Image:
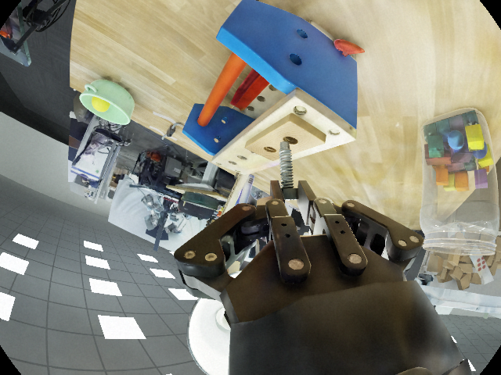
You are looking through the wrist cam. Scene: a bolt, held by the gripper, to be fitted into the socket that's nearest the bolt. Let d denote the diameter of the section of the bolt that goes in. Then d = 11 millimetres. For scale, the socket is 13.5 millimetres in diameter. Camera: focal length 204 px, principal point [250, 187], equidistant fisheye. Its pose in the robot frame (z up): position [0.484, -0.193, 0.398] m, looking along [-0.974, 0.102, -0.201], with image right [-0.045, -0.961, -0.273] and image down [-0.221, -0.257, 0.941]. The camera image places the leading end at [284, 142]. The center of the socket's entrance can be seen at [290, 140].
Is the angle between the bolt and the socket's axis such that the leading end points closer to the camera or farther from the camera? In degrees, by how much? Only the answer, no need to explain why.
closer, 8°

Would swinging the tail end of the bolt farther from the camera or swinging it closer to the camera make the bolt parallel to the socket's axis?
closer

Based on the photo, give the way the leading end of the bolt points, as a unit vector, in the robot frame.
[0.12, 0.30, -0.94]

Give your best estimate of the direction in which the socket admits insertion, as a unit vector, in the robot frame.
[0.00, 0.00, -1.00]

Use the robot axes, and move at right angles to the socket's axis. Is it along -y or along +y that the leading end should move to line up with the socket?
-y

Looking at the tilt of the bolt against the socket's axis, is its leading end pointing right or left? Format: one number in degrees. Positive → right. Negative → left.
-18

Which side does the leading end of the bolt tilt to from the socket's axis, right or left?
left
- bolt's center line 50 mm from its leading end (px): [288, 198]
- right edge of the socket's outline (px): [297, 142]
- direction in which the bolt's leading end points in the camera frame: [-0.04, -0.99, 0.10]
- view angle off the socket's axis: 63°
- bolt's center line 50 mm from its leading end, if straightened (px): [270, 196]
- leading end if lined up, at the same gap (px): [289, 144]
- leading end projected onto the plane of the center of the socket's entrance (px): [285, 138]
